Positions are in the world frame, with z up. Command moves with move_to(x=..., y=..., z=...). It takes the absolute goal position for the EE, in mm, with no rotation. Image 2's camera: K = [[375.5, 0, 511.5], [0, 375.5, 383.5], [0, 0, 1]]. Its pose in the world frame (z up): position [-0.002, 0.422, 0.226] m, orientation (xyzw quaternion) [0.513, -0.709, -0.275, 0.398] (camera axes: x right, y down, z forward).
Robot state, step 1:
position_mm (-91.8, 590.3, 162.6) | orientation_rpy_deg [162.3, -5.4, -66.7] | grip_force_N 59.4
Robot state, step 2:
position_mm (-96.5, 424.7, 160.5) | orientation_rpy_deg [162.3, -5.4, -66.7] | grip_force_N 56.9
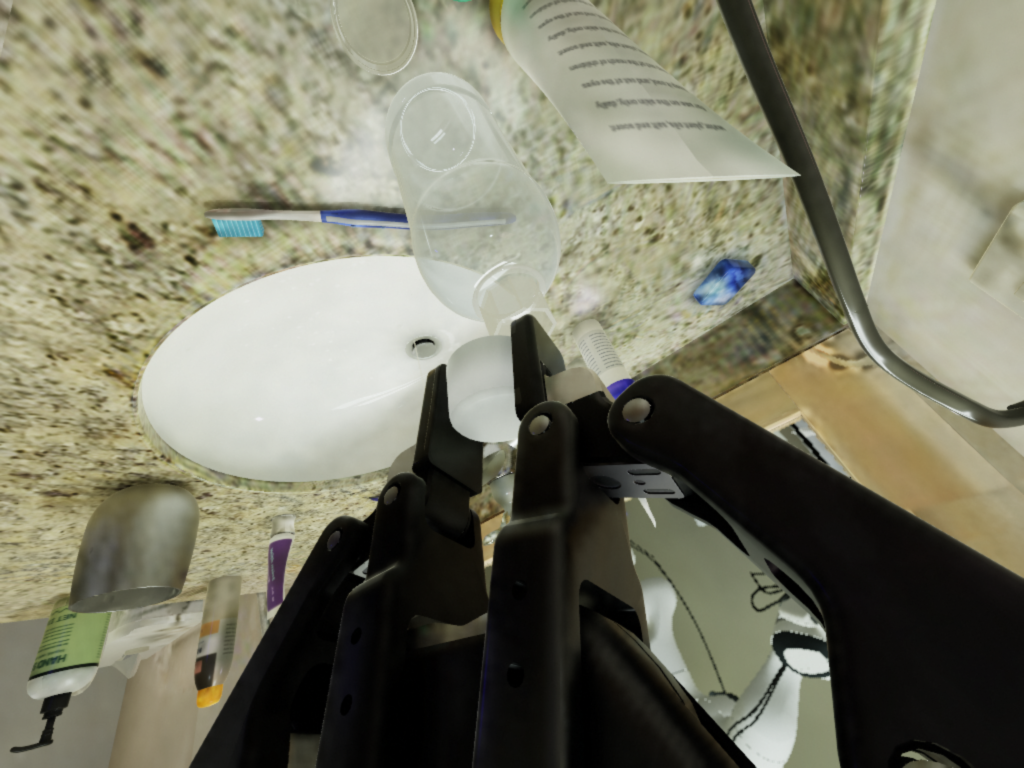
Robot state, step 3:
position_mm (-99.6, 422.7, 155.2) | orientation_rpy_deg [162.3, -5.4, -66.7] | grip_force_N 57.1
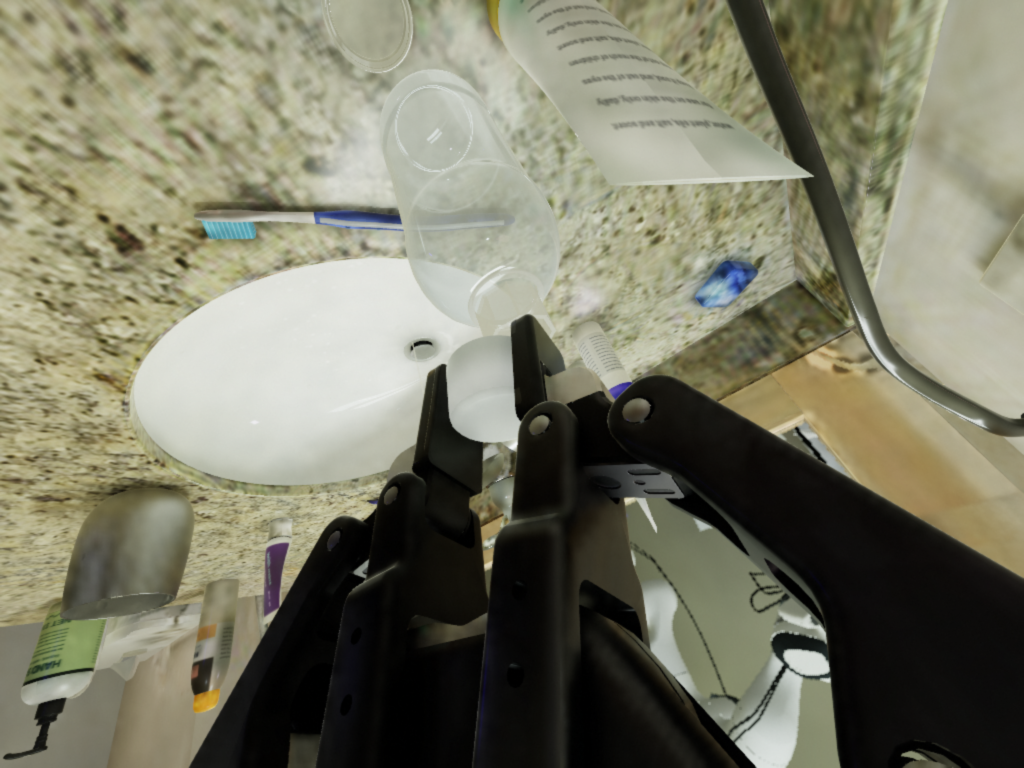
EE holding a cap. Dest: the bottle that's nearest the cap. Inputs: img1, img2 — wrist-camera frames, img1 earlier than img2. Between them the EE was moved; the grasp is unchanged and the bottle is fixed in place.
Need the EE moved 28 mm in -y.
move_to(x=-99.6, y=394.7, z=155.2)
